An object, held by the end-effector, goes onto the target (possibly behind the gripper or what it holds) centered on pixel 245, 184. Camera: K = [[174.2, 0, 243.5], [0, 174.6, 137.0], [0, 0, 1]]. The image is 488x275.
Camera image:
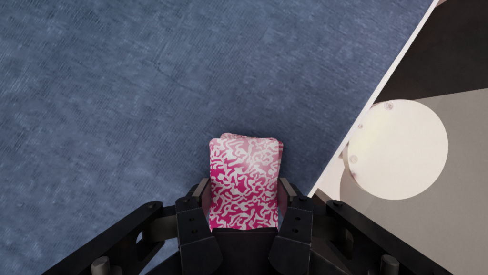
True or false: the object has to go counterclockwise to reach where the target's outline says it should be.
False.
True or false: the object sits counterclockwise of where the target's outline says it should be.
True.
